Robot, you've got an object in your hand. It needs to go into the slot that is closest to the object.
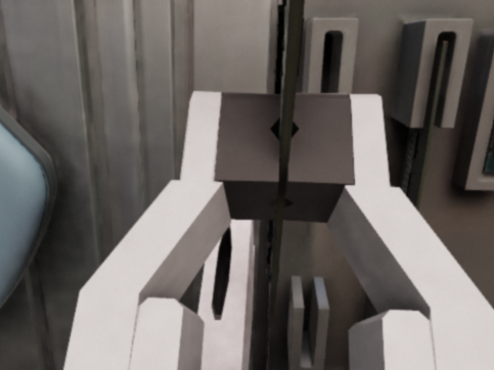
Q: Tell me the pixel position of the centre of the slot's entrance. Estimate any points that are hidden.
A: (223, 268)
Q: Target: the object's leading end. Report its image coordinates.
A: (271, 279)
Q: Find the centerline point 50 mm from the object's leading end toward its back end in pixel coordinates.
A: (278, 182)
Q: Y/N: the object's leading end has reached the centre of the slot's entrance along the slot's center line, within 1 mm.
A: Yes
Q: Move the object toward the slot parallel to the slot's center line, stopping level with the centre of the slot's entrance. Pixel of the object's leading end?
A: (271, 281)
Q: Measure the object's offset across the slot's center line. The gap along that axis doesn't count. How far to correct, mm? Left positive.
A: 15.4 mm
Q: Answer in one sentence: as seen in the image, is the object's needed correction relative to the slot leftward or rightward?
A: Its needed correction is leftward.
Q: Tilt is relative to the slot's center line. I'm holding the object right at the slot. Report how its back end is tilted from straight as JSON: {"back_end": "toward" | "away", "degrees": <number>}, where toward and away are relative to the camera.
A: {"back_end": "toward", "degrees": 2.0}
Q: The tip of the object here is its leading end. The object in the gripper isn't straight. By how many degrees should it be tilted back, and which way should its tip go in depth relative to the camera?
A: 2.0°, tip toward the camera
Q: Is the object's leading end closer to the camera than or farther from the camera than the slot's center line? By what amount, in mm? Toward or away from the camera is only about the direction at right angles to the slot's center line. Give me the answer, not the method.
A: Closer, 5.3 mm
